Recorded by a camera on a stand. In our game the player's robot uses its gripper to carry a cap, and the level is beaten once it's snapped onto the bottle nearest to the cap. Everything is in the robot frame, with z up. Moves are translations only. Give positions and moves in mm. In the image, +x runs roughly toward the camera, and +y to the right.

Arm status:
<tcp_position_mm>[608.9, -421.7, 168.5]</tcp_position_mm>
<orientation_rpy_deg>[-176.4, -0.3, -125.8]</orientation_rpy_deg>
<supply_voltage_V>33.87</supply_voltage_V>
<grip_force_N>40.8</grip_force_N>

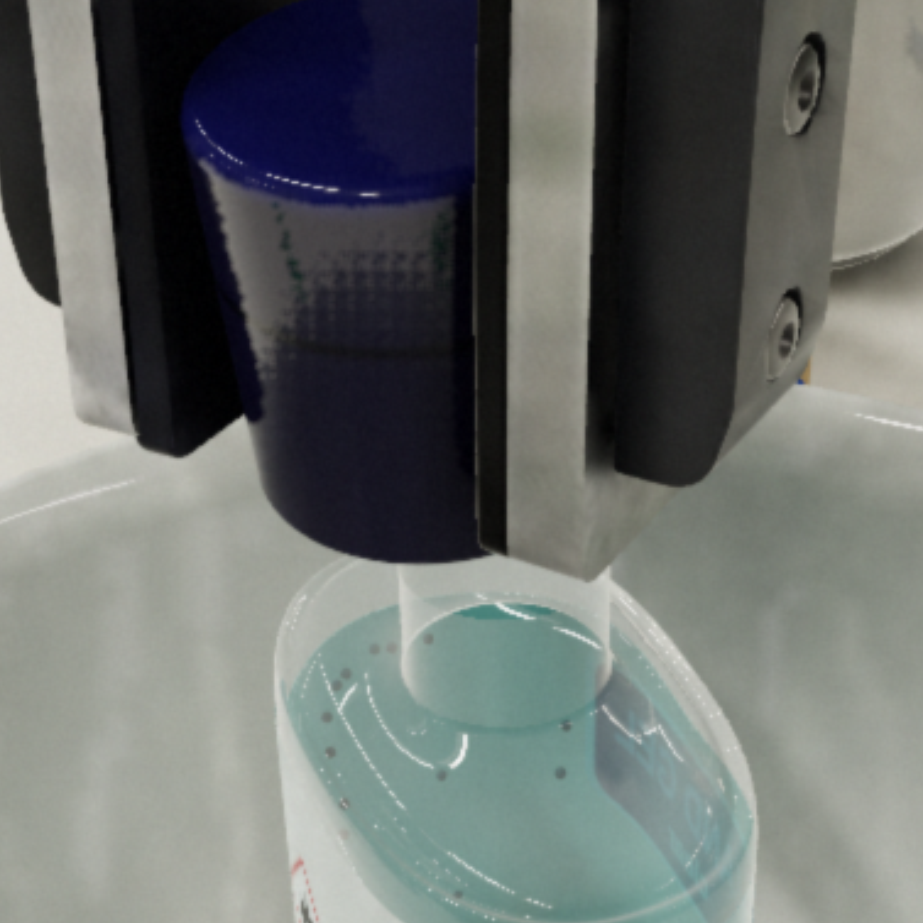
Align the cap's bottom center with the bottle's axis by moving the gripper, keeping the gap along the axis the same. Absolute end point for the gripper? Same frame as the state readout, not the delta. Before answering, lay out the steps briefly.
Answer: Now at [608.9, -421.7, 168.5]
Move by [-6.0, 4.3, 0.0]
x: 608.9 - 6.0 = 602.9
y: -421.7 + 4.3 = -417.4
z: 168.5 + 0.0 = 168.5
Final answer: [602.9, -417.4, 168.5]

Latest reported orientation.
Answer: [-176.4, -0.3, -125.8]
